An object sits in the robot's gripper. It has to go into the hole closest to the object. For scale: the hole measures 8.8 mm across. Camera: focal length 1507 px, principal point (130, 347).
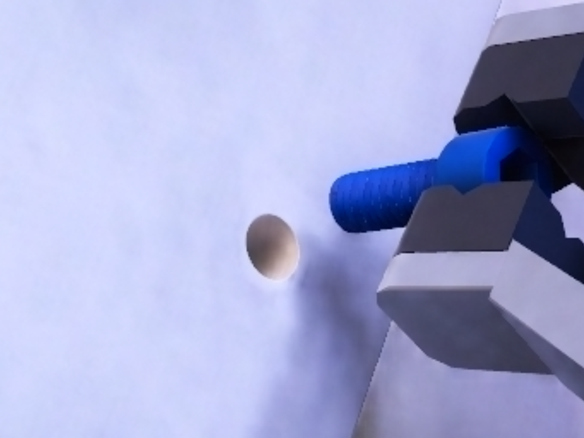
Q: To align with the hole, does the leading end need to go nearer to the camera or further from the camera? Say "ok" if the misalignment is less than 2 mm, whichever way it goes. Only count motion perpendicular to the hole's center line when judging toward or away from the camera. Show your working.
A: Leading end at (351, 203), hole at (273, 247)
Gap along the axis ≈ 9.2 mm
Pushed straight in, it lands at (306, 220)
Its miss has a component of 39.9 px further from the camera
Scale that way ≈ 5.51 px/mm
Offset = 39.9 / 5.51 = 7.2 mm
So: Nearer

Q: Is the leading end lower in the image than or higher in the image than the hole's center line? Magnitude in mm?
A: Higher, 1.8 mm

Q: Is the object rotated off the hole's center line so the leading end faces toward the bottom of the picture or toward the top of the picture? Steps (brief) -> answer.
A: Leading end at (351, 203)
20 mm back along its center line: (468, 186)
If it were straight, that would be at (460, 161)
The difference has a component of 25.5 px toward the bottom of the picture
At about 8.24 px/mm, that's 25.5 / 8.24 = 3.1 mm
Its back end leans asin(3.1 / 20) = 9° that way, so its leading end points toward the top of the picture
So: Up
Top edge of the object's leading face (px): (343, 173)
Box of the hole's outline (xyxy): [246, 215, 298, 279]
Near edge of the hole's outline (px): (249, 256)
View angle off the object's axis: 45 degrees
